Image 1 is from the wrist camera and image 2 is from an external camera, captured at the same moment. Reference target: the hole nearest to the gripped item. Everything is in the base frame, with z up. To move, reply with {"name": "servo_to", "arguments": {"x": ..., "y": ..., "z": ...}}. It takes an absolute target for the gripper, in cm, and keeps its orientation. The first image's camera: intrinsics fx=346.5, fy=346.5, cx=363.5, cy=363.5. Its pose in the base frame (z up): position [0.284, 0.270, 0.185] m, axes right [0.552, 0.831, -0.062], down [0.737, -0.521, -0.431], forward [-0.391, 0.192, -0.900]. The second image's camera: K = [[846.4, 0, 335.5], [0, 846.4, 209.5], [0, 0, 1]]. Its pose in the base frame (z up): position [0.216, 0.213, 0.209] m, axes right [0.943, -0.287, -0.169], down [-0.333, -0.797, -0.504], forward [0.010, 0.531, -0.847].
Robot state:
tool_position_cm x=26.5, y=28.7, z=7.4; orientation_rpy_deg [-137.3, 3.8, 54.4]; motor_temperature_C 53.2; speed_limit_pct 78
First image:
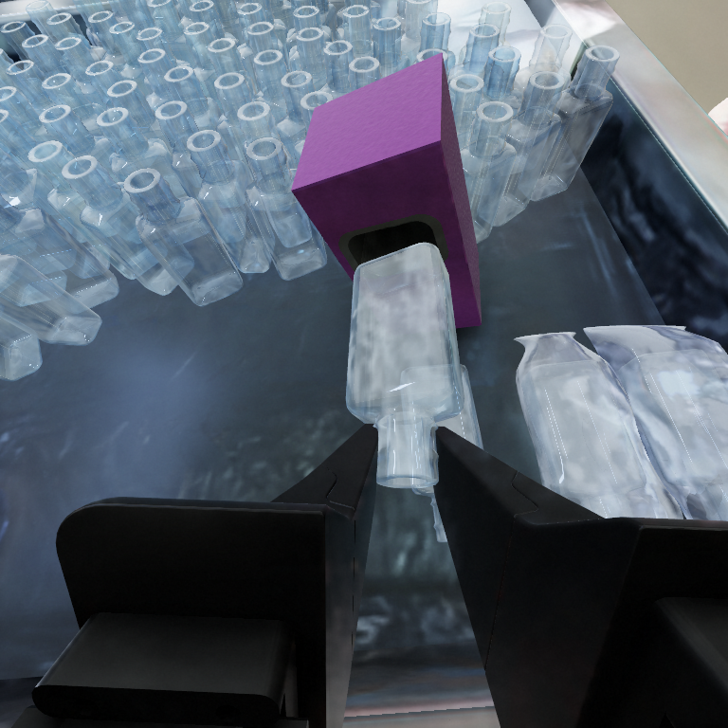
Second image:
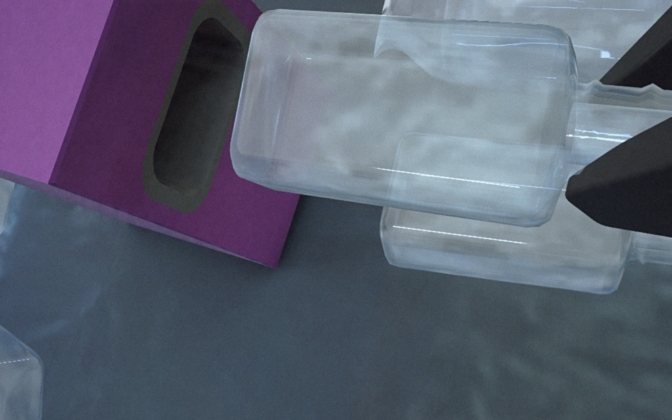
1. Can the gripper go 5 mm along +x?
{"name": "servo_to", "arguments": {"x": 27.0, "y": 28.7, "z": 7.4}}
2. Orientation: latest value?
[-137.3, 3.8, 54.4]
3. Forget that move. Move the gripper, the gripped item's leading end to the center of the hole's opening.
{"name": "servo_to", "arguments": {"x": 25.2, "y": 29.3, "z": 7.1}}
